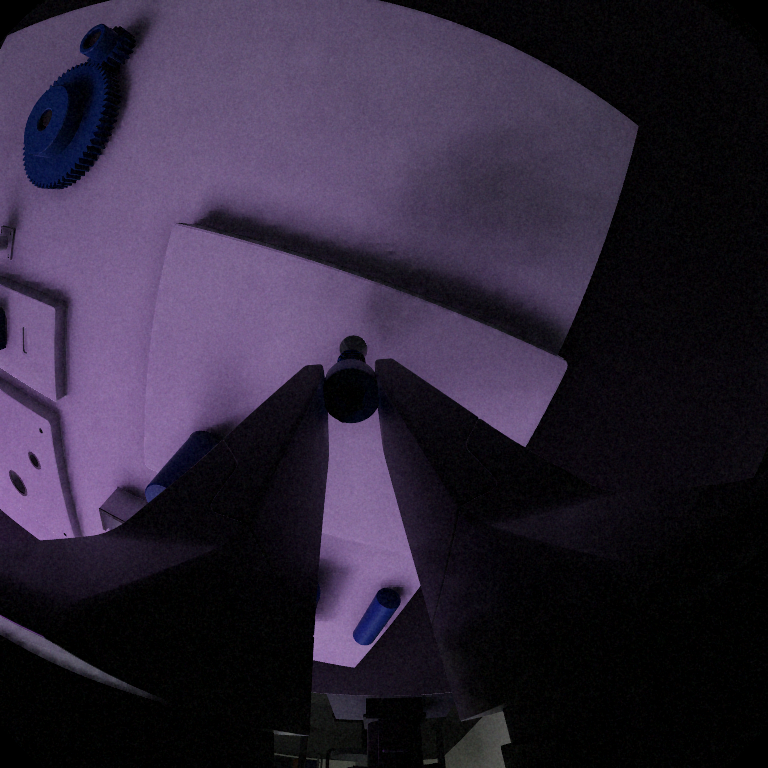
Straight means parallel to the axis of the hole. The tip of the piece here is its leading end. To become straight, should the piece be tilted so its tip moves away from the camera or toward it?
It should be tilted so its tip moves toward the camera.

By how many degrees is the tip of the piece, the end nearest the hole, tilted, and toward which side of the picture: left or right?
2.5° to the left
